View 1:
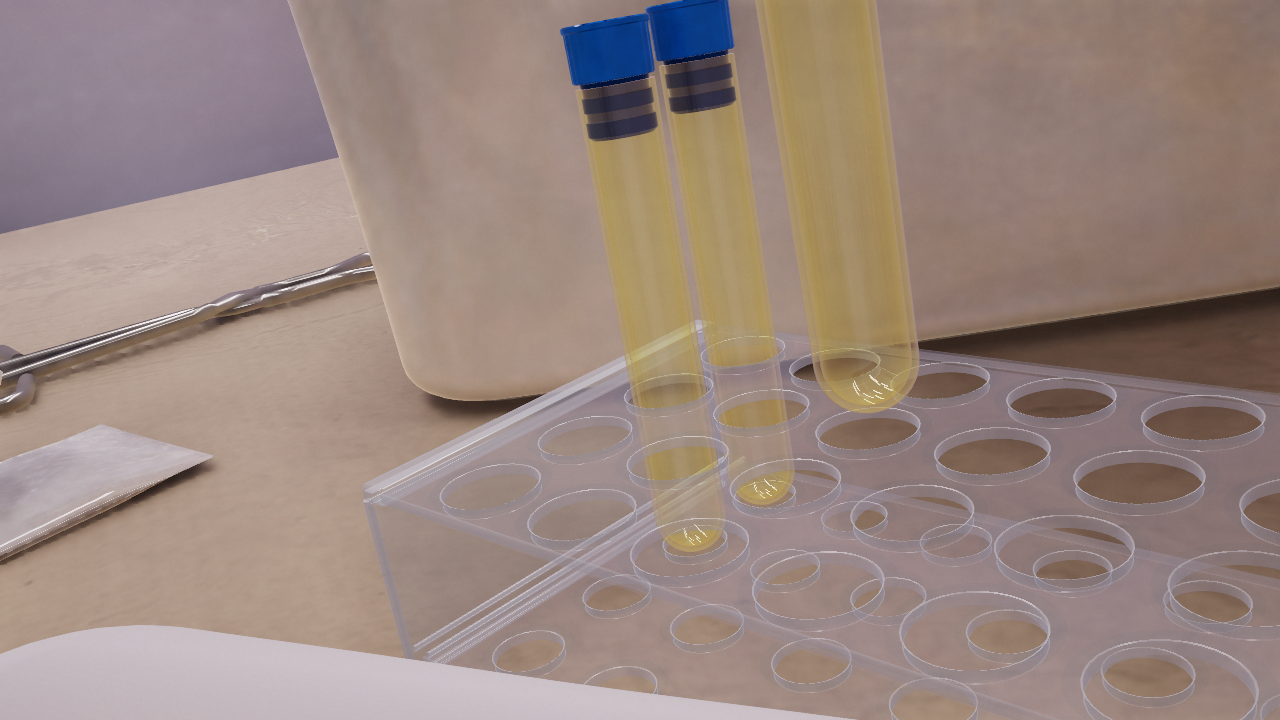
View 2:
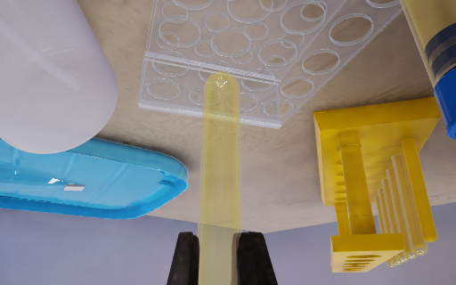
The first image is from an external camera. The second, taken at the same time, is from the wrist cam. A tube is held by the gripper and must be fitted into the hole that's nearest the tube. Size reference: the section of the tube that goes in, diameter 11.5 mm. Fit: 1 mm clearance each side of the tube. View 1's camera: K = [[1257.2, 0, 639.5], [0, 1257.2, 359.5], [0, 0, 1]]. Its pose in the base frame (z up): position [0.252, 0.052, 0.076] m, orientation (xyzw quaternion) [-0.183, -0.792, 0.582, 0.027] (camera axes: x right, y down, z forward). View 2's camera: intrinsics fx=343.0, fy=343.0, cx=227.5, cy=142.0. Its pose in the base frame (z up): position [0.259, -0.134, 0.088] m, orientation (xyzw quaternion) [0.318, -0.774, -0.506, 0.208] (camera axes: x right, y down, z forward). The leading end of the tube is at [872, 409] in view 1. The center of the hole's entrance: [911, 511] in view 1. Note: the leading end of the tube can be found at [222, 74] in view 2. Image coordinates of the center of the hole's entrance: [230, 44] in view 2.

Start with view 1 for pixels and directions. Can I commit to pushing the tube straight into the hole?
No. Shift the tube 3.0 mm right and 2.1 mm away from the camera. Then slide it straight in.
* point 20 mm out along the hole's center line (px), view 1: [893, 349]
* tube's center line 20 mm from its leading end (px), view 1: [848, 235]
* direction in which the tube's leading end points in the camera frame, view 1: [0.19, 0.93, 0.32]
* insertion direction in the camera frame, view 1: [0.17, 0.93, 0.32]
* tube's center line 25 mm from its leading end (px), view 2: [221, 143]
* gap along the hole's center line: 14.1 mm
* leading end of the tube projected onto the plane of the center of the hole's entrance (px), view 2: [222, 40]
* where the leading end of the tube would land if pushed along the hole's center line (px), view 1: [886, 522]
